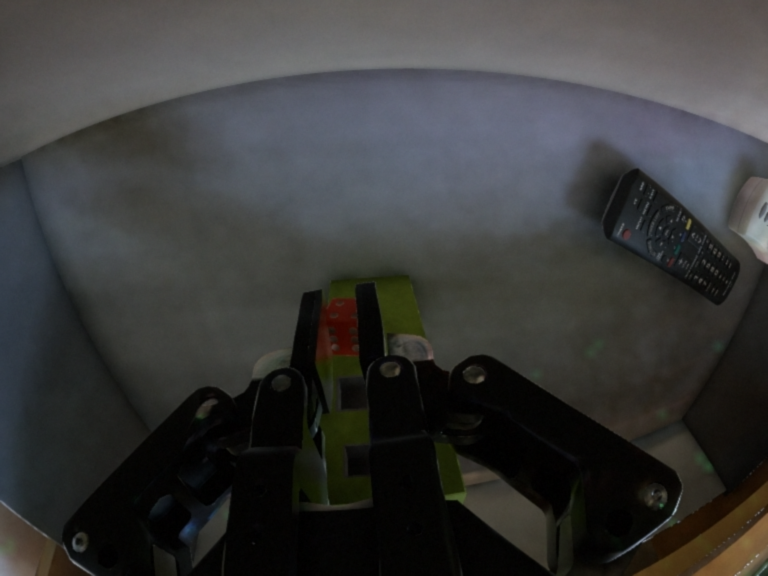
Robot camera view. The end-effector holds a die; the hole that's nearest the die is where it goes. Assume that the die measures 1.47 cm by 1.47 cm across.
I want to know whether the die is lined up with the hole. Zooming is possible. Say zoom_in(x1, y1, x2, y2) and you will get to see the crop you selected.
zoom_in(270, 290, 430, 450)
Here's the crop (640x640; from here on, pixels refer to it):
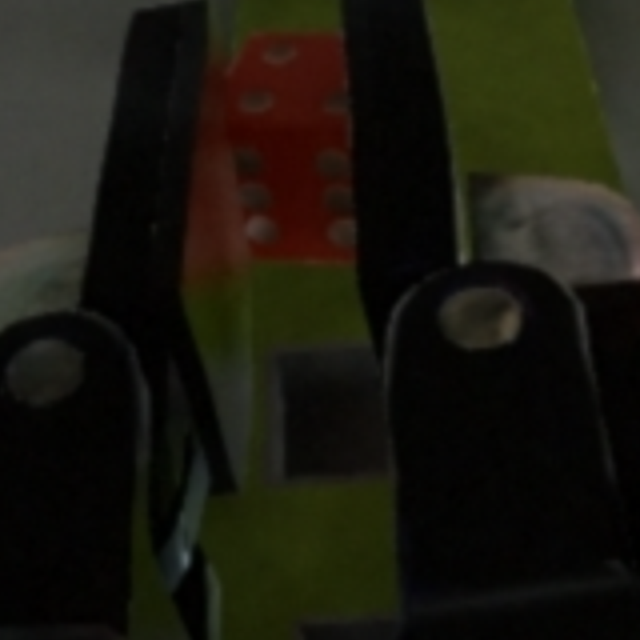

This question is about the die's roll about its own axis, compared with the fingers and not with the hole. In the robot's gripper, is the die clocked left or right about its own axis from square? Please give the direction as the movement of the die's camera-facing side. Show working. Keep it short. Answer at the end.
Across its leading end, its midline runs from (253, 209) to (411, 215)
Square in the fingers, that would run from (250, 222) to (412, 202)
So it's rolled about 15° left
So: left

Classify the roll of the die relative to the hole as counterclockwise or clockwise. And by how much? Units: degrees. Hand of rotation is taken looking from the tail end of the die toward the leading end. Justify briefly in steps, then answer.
Across its leading end, its midline runs from (253, 209) to (411, 215)
Matched to the hole, that would run from (250, 221) to (413, 202)
So it's rolled about 14° clockwise
So: clockwise, 14°

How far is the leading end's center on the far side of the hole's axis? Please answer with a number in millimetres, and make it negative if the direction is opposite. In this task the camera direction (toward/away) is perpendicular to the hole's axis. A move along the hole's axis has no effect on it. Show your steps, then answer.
Leading end at (331, 212), hole at (358, 408)
Gap along the axis ≈ 26.8 mm
Pushed straight in, it lands at (355, 410)
Its miss has a component of 2.2 px closer to the camera
Scale that way ≈ 7.27 px/mm
Offset = 2.2 / 7.27 = 0.3 mm
So: -0.3

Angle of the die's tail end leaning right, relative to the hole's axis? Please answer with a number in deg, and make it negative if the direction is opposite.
-4

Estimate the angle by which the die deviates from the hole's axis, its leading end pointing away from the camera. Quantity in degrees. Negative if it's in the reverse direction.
-2

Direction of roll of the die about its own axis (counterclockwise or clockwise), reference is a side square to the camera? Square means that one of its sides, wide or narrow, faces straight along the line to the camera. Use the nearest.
clockwise

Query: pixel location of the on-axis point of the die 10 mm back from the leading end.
(313, 121)

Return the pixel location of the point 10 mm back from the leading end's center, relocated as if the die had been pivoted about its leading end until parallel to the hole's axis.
(321, 123)
